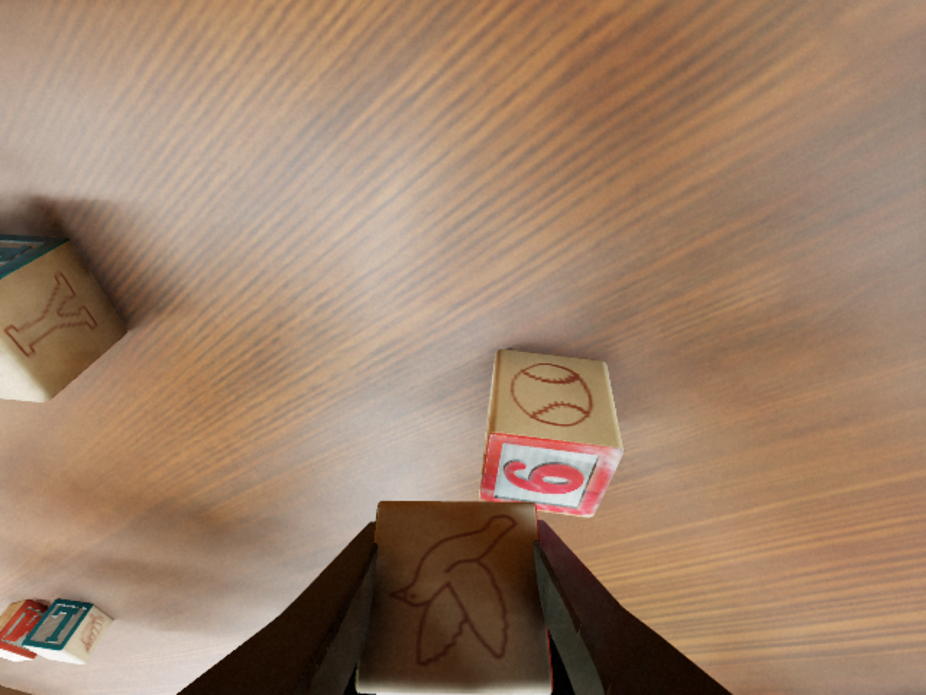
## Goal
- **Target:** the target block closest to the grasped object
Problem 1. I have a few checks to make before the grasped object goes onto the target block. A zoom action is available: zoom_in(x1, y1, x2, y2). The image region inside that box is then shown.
zoom_in(260, 225, 730, 695)
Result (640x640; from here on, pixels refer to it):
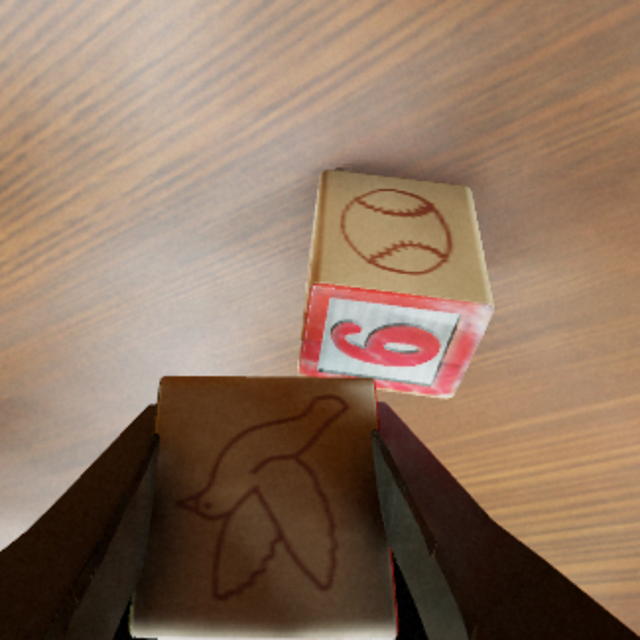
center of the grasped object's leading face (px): [268, 404]
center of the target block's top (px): [387, 346]
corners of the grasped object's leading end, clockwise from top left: [159, 371], [375, 373], [353, 429], [184, 428]
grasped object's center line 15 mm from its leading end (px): [266, 510]
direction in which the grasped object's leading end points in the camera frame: [0.01, -0.79, 0.61]
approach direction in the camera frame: [0.12, -0.64, 0.76]
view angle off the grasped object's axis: 73.8 degrees
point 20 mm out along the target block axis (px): [390, 462]
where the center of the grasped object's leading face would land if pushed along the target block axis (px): [277, 334]
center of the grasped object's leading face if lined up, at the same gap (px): [389, 419]
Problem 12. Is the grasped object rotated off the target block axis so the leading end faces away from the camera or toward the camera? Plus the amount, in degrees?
toward, 12.5 degrees
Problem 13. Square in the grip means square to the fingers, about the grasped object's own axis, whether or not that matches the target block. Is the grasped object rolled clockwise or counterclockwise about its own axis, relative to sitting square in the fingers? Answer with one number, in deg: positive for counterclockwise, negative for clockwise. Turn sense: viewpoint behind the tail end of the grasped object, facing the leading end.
0.3
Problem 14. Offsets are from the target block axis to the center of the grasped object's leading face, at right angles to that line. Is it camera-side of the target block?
Yes.
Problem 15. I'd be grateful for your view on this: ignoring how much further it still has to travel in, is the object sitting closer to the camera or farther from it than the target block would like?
closer
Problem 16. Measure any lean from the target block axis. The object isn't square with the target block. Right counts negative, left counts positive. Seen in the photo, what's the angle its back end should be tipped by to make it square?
5.9°
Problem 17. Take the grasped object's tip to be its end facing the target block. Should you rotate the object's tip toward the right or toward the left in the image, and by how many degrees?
Toward the right, 5.9°
